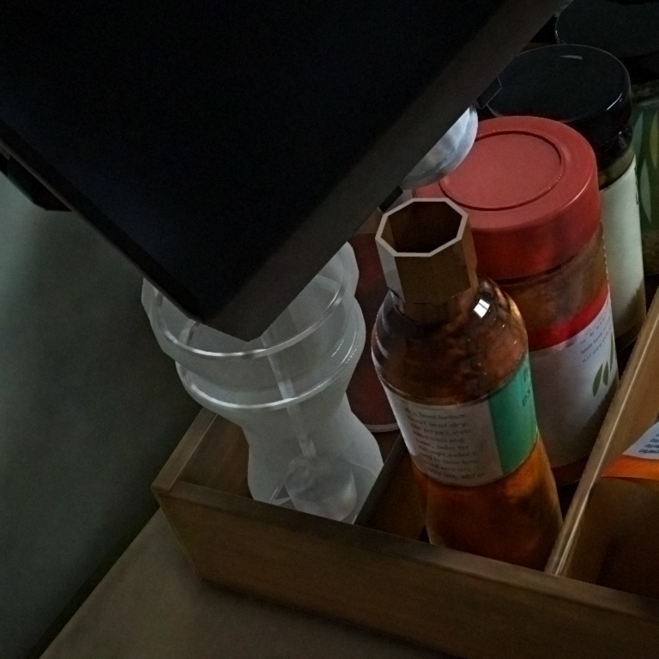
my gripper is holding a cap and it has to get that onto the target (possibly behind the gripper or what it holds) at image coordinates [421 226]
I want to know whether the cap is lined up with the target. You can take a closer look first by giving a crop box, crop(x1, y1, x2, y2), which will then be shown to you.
crop(300, 50, 560, 310)
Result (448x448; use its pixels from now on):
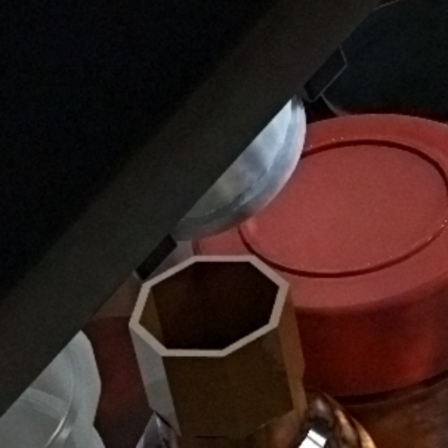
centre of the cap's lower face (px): (204, 148)
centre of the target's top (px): (208, 304)
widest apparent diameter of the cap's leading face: 218 px
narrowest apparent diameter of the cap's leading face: 164 px
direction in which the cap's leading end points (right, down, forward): [0.42, 0.42, 0.80]
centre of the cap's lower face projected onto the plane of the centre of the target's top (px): (239, 314)
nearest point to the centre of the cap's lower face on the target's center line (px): (171, 140)
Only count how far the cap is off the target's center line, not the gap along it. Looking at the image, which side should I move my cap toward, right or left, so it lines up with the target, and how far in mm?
Left, 4.0 mm
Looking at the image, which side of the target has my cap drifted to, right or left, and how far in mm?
Right, 4.0 mm
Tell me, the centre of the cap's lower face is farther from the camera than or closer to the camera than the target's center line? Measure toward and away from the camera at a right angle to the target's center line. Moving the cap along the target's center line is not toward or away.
closer
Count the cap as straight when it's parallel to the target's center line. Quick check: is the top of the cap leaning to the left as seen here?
Yes.
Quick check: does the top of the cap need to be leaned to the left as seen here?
No.
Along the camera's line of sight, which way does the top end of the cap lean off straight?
Toward the camera
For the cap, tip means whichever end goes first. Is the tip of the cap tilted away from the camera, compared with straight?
Yes
